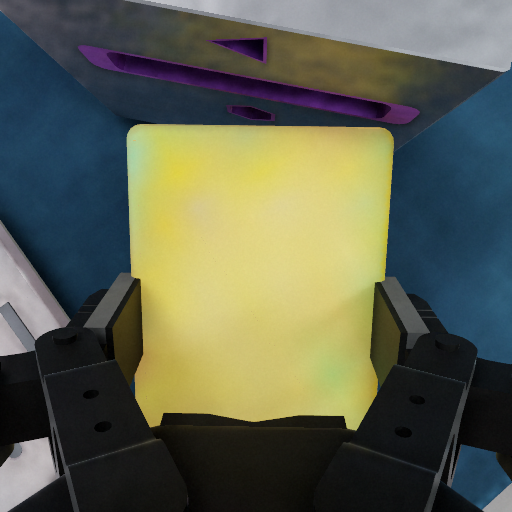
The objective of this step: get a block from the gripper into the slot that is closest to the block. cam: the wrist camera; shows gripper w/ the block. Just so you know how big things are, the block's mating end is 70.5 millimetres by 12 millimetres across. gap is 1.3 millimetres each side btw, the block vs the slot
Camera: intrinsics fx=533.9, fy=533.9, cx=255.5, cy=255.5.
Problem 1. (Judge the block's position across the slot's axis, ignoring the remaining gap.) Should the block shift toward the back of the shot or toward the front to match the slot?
Toward the front

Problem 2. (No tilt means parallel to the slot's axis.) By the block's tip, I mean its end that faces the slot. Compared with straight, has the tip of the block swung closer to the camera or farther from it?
closer

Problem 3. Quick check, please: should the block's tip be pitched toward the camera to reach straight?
No

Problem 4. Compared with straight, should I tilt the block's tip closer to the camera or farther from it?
Farther from the camera.

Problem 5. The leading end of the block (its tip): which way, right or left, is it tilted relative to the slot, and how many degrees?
Left, 10°

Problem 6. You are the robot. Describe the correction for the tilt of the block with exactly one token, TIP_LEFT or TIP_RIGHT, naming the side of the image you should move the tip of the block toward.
TIP_RIGHT

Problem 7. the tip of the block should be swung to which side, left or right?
right

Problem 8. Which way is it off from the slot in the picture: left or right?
Right
